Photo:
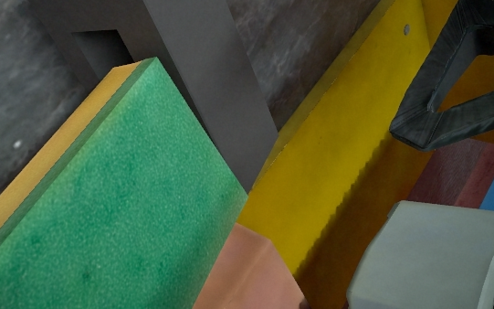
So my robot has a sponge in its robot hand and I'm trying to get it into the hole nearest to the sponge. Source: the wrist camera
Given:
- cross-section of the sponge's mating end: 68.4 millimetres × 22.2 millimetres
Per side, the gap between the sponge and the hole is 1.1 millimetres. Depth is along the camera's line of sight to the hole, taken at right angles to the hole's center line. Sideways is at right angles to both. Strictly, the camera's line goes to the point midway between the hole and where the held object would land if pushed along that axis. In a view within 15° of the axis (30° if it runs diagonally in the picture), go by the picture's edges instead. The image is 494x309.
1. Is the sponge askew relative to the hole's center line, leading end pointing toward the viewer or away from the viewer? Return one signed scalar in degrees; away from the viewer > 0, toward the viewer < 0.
+2
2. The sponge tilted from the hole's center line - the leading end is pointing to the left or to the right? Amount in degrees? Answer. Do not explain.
0°
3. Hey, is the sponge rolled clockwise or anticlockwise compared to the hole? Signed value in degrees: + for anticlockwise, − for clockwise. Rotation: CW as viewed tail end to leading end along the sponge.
+10
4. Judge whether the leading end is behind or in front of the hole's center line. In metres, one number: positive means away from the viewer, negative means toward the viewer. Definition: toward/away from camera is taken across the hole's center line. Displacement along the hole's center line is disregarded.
-0.010
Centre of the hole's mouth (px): (135, 104)
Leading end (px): (184, 133)
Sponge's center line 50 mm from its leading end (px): (109, 245)
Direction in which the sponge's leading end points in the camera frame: [0.49, -0.65, 0.59]
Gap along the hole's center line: 0.003 m
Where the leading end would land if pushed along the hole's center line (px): (188, 126)
